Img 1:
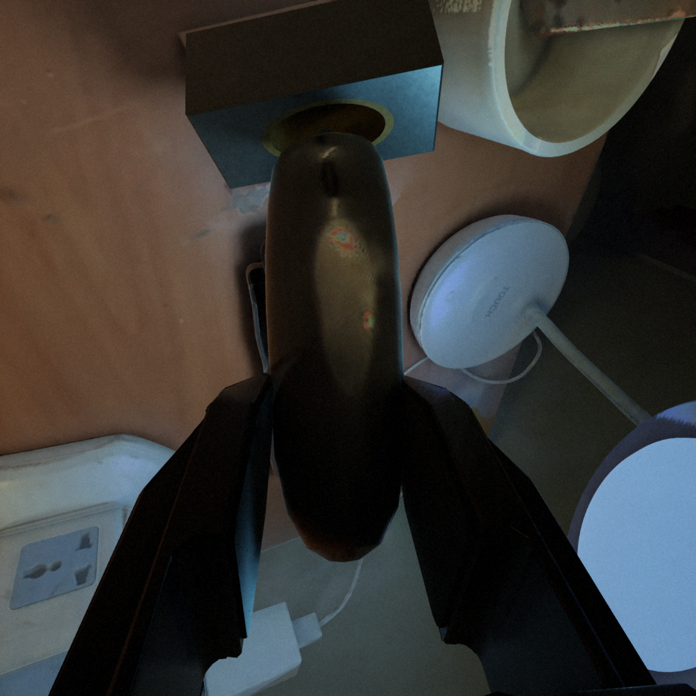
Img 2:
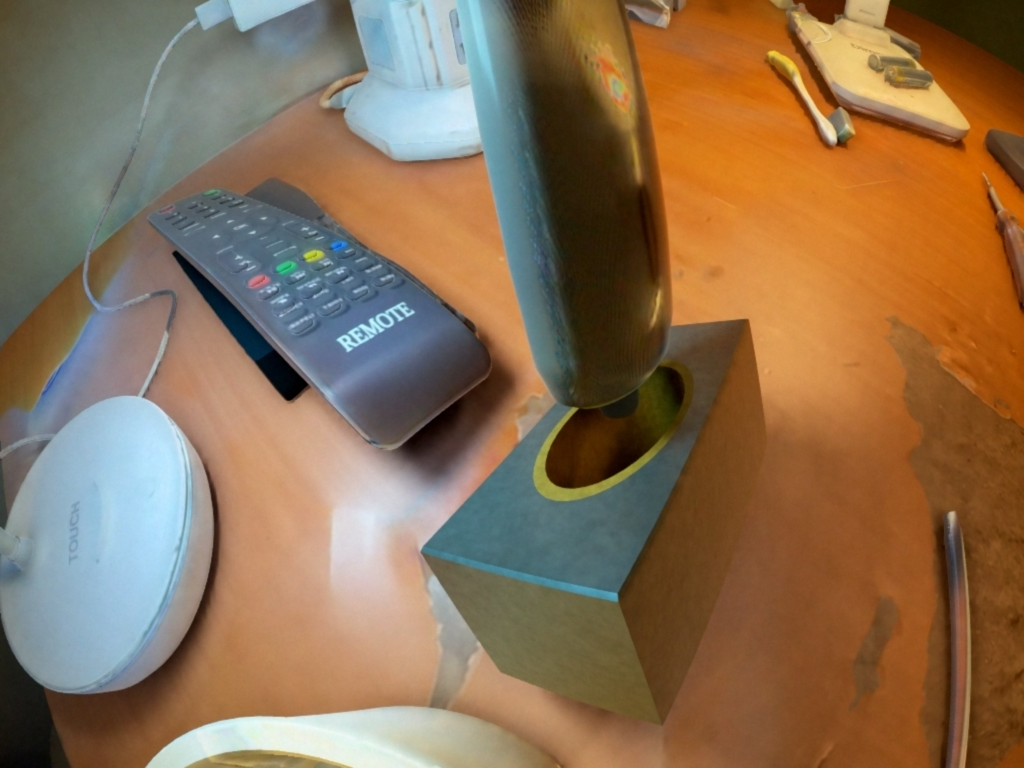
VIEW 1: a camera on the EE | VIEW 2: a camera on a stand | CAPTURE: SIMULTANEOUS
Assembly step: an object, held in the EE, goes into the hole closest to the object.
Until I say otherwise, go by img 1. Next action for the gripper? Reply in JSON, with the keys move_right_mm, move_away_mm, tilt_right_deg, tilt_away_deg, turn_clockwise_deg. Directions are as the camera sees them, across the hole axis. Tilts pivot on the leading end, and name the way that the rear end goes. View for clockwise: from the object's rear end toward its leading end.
{"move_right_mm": 0.7, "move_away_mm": 0.1, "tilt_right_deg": 3, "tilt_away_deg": 9, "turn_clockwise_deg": 0}
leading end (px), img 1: (326, 136)
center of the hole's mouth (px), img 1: (327, 132)
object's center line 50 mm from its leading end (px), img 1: (331, 256)
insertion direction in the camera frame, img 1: [-0.12, -0.95, 0.30]
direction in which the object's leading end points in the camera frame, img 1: [-0.05, -0.90, 0.44]
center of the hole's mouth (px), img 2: (619, 418)
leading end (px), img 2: (619, 409)
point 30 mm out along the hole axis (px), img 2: (566, 256)
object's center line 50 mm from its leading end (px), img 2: (572, 111)
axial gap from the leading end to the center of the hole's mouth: 1.5 mm
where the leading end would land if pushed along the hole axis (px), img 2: (621, 416)
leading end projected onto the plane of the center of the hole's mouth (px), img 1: (325, 133)

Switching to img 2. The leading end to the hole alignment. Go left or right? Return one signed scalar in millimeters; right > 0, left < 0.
-0.5

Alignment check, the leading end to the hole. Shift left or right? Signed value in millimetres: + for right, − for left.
-0.5

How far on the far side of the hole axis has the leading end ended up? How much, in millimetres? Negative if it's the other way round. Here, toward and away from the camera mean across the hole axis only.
0.5
